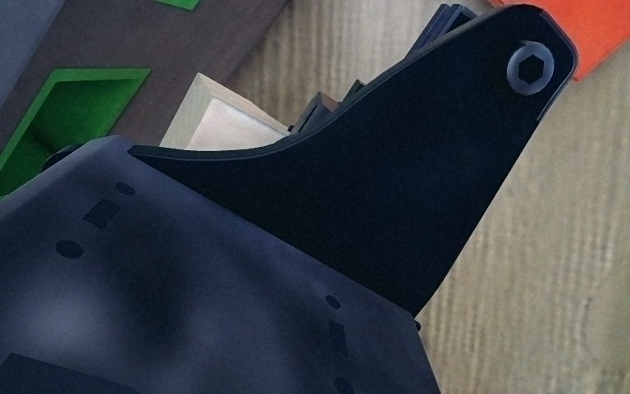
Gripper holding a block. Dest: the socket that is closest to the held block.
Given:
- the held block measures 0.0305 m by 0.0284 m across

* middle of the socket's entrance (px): x=66, y=135
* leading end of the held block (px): x=172, y=143
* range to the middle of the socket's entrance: 12.5 cm
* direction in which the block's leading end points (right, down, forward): [-0.80, -0.39, -0.46]
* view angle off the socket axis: 68 degrees
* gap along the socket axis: 20 mm
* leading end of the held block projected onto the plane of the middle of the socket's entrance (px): x=101, y=82

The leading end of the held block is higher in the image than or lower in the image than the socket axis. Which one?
higher

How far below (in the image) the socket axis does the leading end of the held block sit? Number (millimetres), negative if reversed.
-14

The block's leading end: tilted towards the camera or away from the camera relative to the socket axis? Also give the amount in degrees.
towards, 24 degrees

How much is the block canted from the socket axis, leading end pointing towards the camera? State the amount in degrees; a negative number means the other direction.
24

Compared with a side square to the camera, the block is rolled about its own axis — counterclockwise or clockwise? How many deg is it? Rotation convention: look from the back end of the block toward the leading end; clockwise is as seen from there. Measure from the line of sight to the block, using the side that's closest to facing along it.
counterclockwise, 13 degrees

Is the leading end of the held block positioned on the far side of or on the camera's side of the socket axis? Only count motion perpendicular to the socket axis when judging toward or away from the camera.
camera's side

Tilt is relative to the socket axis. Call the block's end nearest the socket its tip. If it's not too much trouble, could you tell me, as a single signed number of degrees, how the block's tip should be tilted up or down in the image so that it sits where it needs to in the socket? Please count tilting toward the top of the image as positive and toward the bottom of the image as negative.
+18°

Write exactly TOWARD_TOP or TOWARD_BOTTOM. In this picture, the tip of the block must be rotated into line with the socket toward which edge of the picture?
TOWARD_TOP

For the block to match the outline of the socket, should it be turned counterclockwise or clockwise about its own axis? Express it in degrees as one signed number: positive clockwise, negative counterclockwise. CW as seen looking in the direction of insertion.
-9
